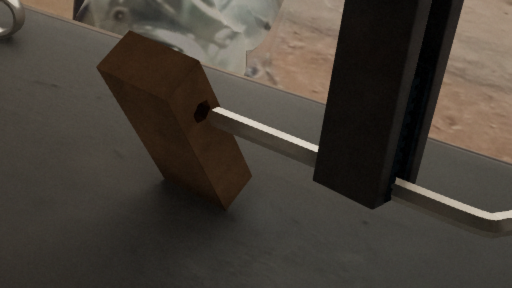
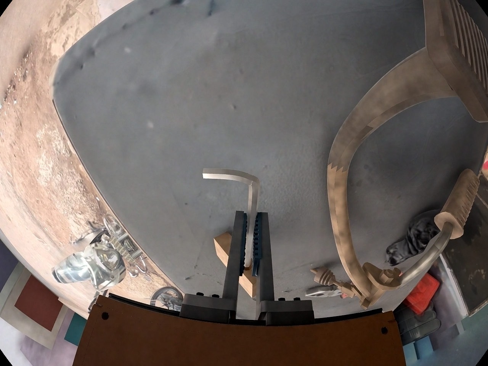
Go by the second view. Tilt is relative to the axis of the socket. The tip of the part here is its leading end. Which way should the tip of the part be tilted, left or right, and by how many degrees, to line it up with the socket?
Right, 3 degrees

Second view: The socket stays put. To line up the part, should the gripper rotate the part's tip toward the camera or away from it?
Rotate the tip 4° toward the camera.
